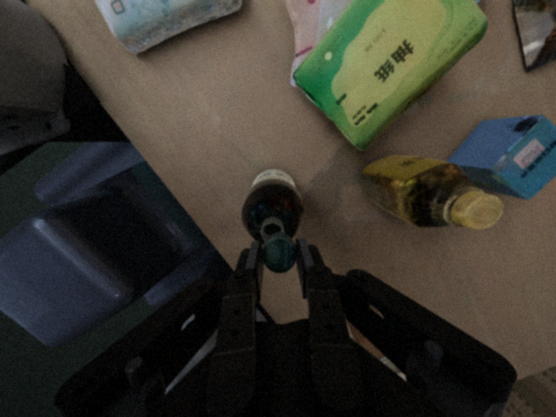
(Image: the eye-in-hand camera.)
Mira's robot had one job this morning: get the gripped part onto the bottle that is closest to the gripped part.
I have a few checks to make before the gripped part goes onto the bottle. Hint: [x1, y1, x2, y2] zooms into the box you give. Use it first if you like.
[240, 190, 340, 290]
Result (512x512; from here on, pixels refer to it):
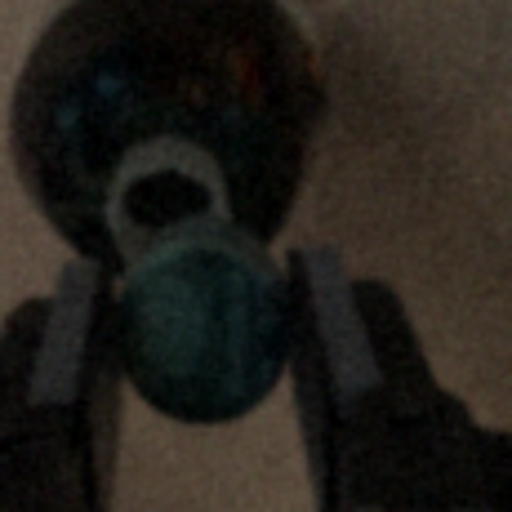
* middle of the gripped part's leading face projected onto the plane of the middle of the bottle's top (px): (200, 236)
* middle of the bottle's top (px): (167, 217)
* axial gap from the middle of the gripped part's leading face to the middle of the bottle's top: 22 mm

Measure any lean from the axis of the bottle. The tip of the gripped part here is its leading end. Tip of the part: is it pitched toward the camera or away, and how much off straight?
Away, 12°

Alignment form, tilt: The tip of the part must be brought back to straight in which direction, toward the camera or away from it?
The tip must be brought back 12° toward the camera.

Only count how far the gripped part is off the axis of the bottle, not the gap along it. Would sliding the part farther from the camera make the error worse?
Yes
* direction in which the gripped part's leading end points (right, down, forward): [0.01, -0.10, 0.99]
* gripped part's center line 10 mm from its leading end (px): (202, 323)

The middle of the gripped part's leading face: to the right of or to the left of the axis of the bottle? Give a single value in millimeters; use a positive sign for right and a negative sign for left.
5

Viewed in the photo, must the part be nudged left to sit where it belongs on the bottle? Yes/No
Yes
